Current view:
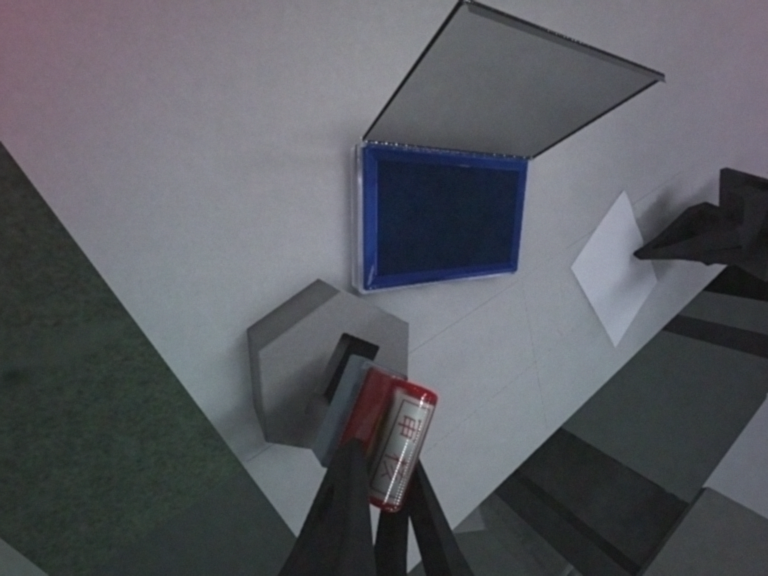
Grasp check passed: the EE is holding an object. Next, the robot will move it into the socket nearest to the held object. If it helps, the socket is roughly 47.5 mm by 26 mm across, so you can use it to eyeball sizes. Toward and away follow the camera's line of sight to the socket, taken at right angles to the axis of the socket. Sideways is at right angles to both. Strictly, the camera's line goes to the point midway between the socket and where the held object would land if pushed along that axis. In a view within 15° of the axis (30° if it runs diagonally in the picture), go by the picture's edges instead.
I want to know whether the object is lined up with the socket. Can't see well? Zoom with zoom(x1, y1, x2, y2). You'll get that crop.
zoom(170, 250, 490, 570)
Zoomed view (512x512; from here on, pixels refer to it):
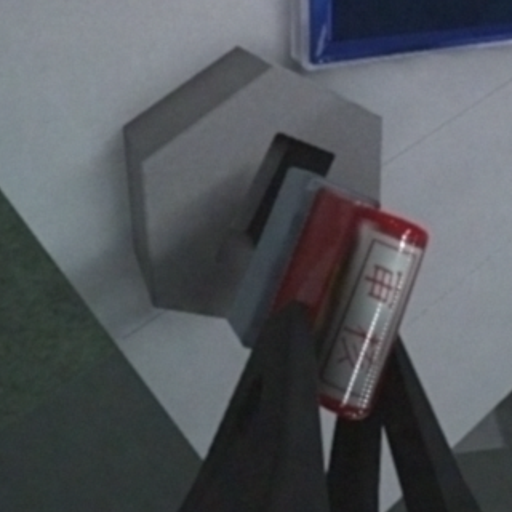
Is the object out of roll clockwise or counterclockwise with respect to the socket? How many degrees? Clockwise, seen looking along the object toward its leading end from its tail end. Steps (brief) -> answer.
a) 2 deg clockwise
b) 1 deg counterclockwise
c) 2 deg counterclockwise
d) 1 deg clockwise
Across its leading end, its midline runs from x=263, y=334 to x=324, y=180
Matched to the socket, that would run from x=266, y=334 to x=322, y=179
So it's rolled about 2° clockwise
Final answer: a
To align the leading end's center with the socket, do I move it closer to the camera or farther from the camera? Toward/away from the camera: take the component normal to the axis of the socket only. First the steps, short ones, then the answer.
Leading end at x=295, y=254, socket at x=277, y=205
Gap along the axis ≈ 30.1 mm
Pushed straight in, it lands at x=257, y=208
Its miss has a component of 10.9 px closer to the camera
Scale that way ≈ 2.44 px/mm
Offset = 10.9 / 2.44 = 4.5 mm
Final answer: Farther
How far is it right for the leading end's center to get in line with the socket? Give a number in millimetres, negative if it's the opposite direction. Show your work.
Leading end at x=295, y=254, socket at x=277, y=205
Gap along the axis ≈ 30.1 mm
Pushed straight in, it lands at x=257, y=208
Its miss has a component of 17.1 px left
Scale that way ≈ 3.07 px/mm
Offset = 17.1 / 3.07 = 5.6 mm
Final answer: +5.6
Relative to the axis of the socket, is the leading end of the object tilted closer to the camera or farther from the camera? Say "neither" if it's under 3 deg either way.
Farther
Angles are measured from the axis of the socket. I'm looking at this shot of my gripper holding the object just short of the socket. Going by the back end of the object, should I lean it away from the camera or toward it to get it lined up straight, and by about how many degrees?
Away from the camera, 17°
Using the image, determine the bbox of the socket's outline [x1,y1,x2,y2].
[212, 130, 336, 275]
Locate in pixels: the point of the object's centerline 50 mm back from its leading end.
x=373, y=311
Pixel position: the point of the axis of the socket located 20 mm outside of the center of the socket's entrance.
x=302, y=233
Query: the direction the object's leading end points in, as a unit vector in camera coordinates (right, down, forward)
[-0.40, 0.09, 0.91]
